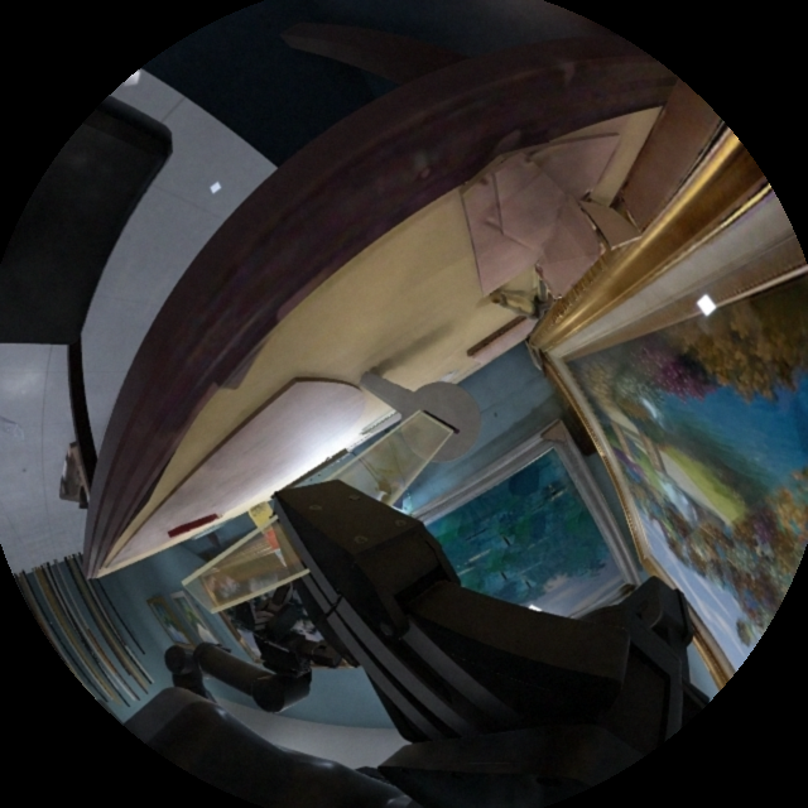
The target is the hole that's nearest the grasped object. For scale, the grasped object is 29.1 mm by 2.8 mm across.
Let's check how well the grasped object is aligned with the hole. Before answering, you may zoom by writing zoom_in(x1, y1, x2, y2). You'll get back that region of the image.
zoom_in(360, 350, 490, 480)
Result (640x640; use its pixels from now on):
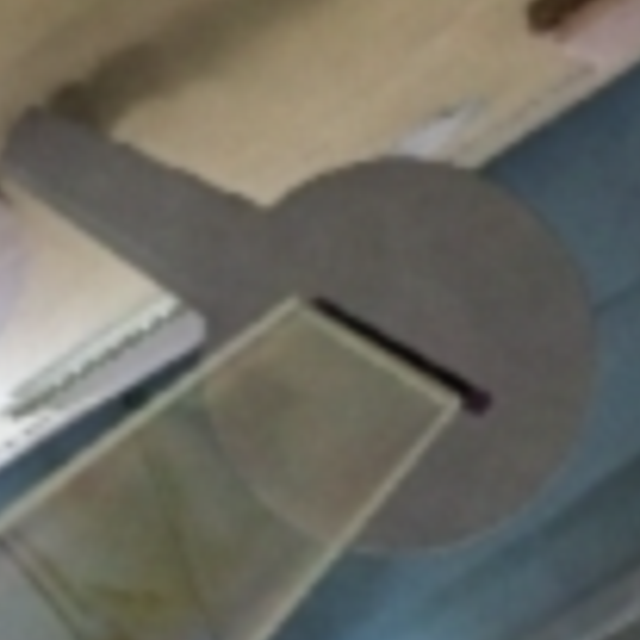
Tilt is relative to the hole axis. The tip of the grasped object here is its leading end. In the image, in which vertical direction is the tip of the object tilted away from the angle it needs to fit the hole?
Up
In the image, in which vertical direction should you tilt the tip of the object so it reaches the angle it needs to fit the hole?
Down
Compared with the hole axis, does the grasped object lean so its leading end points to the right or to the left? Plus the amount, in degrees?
13.3 deg right
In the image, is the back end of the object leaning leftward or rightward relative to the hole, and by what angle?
Leftward, 13.3°
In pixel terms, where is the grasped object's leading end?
[378, 352]
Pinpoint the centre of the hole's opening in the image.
[399, 357]
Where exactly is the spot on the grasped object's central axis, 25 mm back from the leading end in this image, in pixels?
[327, 402]
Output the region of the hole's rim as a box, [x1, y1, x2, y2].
[317, 303, 480, 410]
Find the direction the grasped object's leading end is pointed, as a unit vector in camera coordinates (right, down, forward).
[0.37, -0.21, 0.91]
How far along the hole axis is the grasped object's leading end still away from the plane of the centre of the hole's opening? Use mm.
Can't tell exactly when looking along the axis: probably 12 to 38 mm. A side view would help.
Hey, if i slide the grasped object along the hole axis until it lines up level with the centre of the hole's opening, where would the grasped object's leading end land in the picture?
[386, 346]
